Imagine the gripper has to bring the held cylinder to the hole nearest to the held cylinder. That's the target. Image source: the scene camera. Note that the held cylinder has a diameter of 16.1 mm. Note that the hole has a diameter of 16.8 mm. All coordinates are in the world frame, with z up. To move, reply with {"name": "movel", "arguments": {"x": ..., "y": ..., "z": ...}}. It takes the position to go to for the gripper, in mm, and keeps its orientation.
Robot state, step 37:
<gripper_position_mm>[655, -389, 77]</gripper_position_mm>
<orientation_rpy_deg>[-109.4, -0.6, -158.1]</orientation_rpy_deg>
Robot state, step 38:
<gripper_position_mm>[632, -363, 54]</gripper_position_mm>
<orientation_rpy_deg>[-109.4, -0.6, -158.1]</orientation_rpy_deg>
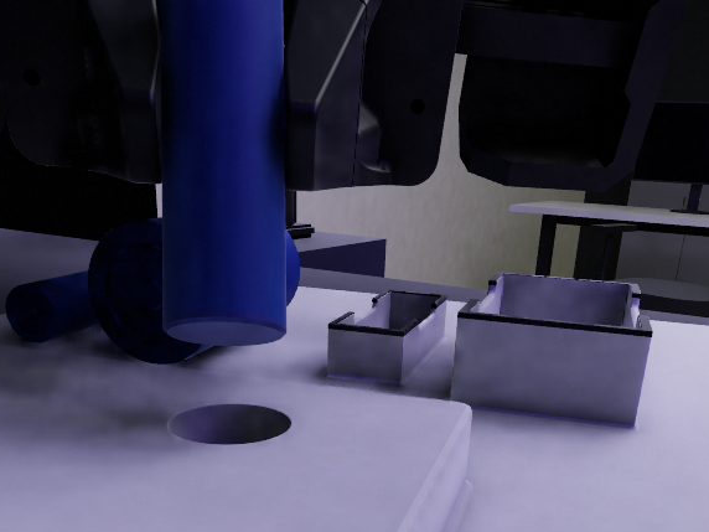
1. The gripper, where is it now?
[632, -363, 54]

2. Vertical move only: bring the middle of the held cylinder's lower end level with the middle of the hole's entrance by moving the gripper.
{"name": "movel", "arguments": {"x": 632, "y": -363, "z": 42}}

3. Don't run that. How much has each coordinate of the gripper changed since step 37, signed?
[-23, 26, -23]
